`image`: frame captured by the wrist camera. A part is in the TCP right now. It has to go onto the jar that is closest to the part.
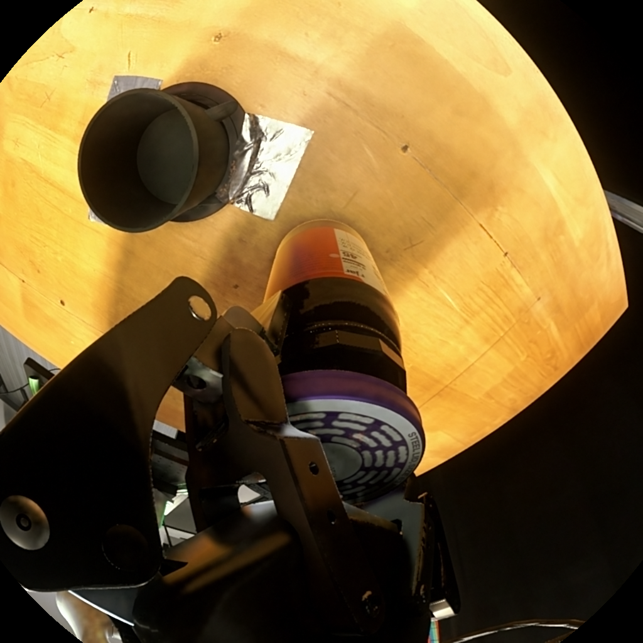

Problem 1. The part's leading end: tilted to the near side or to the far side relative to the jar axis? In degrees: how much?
10° to the far side

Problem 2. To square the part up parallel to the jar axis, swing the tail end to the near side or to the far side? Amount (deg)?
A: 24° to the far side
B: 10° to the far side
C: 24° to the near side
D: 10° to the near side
B

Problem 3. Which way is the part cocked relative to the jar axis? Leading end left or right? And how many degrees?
1° right

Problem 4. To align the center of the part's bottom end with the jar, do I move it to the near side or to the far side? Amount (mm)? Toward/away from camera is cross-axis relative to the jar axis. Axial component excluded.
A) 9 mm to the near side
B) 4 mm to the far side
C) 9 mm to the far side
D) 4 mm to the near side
B

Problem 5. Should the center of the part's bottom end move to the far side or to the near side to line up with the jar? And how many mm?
4 mm to the far side
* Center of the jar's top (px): (334, 400)
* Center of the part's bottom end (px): (323, 446)
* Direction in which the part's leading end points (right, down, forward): [-0.02, -0.46, 0.89]
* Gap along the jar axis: 23 mm
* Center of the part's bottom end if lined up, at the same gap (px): (338, 450)
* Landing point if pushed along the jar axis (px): (321, 394)
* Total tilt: 10°
